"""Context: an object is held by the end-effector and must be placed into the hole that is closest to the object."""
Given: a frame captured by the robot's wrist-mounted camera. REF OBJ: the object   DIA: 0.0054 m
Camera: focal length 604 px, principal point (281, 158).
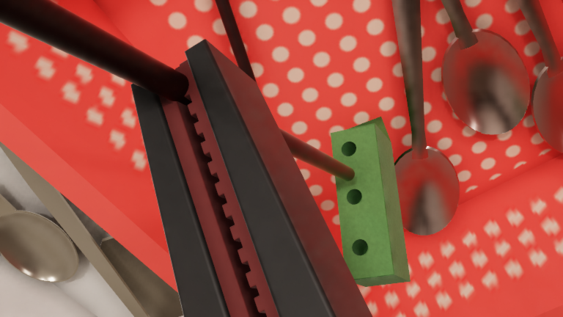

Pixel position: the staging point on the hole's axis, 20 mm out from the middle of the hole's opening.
(337, 185)
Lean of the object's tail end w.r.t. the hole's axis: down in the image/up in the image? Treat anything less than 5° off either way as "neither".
Down
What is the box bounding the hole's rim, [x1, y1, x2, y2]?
[346, 189, 361, 204]
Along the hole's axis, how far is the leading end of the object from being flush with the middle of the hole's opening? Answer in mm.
14 mm
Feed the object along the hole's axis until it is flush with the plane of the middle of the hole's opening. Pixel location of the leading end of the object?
(358, 182)
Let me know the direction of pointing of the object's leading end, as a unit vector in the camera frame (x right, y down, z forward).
[0.35, 0.15, 0.93]
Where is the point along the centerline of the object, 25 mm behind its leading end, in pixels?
(329, 165)
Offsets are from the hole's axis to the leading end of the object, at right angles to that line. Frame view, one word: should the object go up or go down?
down
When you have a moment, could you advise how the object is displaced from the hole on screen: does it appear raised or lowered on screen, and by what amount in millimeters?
Raised, 6 mm
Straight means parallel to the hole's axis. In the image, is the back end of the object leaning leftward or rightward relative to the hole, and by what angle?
Rightward, 3.4°
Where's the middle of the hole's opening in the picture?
(354, 196)
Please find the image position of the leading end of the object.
(347, 174)
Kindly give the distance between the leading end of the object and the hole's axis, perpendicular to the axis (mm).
6
